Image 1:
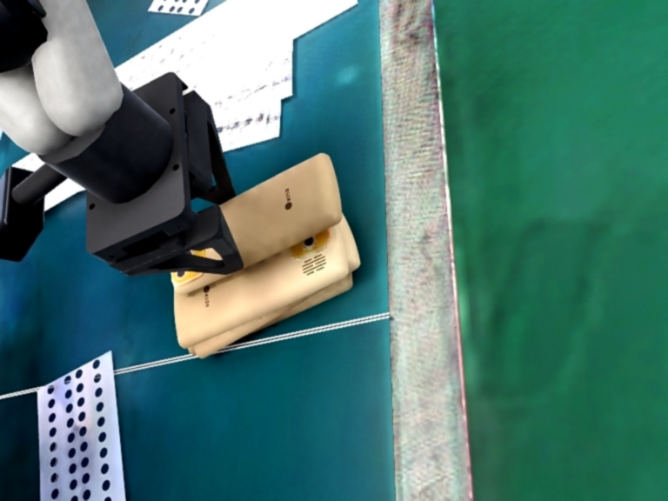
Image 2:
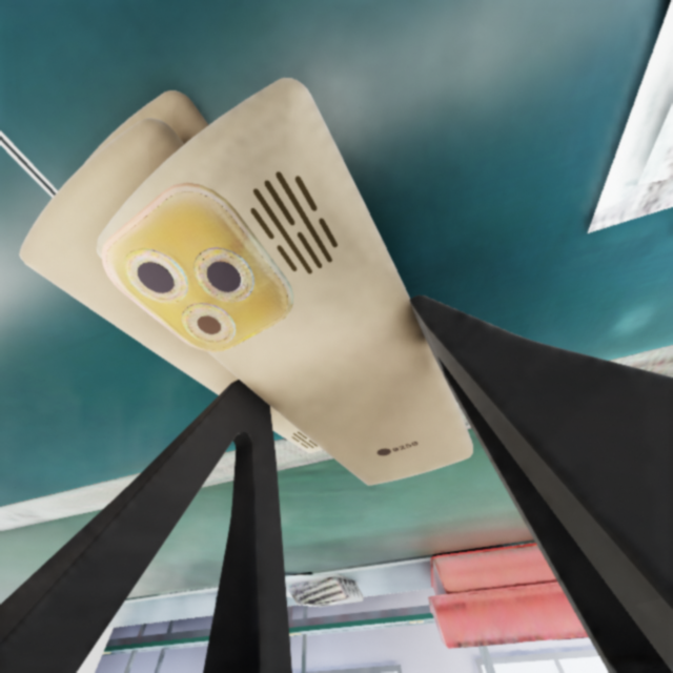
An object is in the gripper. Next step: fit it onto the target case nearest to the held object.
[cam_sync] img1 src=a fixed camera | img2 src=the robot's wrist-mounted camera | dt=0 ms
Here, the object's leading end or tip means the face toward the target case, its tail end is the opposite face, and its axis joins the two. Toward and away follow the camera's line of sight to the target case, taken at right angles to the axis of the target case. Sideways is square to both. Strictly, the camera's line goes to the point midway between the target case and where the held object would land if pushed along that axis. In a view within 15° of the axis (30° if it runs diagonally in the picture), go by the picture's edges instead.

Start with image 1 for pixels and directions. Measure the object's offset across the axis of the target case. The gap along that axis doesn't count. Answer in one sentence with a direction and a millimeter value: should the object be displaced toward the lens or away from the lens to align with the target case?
It should be displaced 15 mm toward the lens.

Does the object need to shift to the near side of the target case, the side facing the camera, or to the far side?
near

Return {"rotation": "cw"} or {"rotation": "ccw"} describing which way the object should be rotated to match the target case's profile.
{"rotation": "ccw"}

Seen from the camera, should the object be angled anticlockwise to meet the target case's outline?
Yes

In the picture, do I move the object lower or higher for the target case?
Move it lower in the picture.
